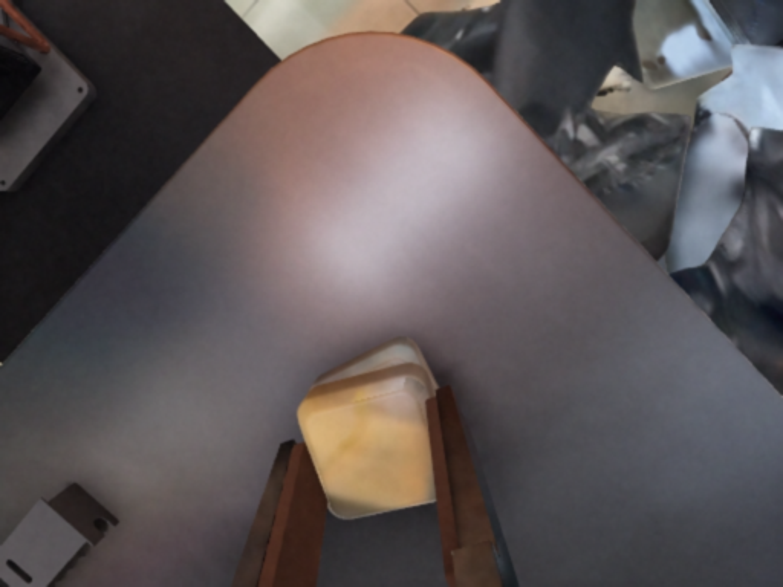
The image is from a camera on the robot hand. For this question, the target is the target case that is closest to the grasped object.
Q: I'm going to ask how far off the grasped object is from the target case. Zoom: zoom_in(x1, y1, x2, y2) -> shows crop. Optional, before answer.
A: zoom_in(200, 317, 470, 587)
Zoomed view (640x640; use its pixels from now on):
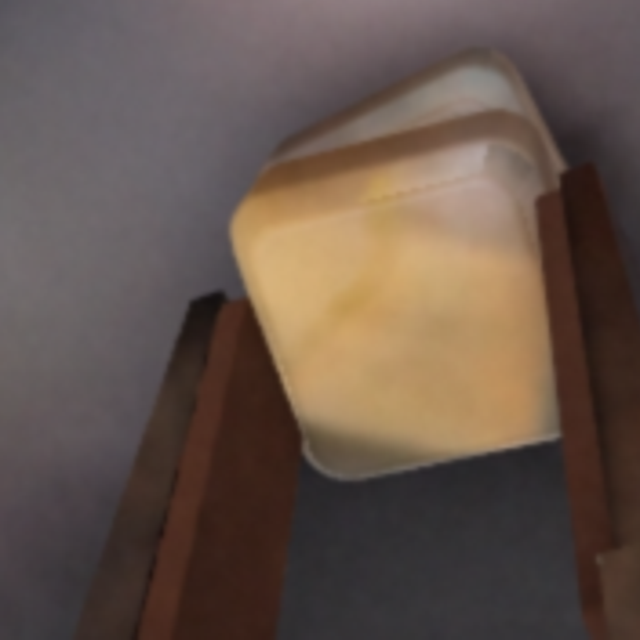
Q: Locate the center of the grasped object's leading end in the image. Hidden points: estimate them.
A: (428, 272)
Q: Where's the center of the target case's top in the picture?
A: (428, 254)
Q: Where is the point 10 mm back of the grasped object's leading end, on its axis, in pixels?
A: (416, 315)
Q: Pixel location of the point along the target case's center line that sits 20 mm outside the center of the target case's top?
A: (406, 337)
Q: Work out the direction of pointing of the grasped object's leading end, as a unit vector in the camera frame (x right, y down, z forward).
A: [0.10, -0.16, 0.98]
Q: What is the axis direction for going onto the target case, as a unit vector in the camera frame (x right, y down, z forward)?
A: [0.08, -0.13, 0.99]
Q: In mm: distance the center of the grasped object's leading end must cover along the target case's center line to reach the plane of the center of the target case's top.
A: 0.9 mm
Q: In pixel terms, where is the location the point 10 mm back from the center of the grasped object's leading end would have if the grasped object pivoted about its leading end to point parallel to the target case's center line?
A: (418, 312)
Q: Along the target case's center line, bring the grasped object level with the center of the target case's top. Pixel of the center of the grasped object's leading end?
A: (428, 269)
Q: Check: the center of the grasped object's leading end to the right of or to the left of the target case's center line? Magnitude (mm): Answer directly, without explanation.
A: right, 0.5 mm
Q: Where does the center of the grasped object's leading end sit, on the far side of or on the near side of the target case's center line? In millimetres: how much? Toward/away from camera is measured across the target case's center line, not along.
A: far side, 1.7 mm
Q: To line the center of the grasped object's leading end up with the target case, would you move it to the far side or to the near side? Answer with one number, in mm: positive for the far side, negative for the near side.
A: -1.7
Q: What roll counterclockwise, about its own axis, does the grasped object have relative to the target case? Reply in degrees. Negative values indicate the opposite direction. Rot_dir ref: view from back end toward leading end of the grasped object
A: -11
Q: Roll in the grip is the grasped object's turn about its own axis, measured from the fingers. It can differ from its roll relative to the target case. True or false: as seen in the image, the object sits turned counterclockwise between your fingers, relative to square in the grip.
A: False
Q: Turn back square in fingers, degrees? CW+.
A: -5°
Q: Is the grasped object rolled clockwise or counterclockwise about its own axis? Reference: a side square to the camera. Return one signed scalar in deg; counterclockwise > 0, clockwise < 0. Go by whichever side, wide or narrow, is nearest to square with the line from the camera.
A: 31
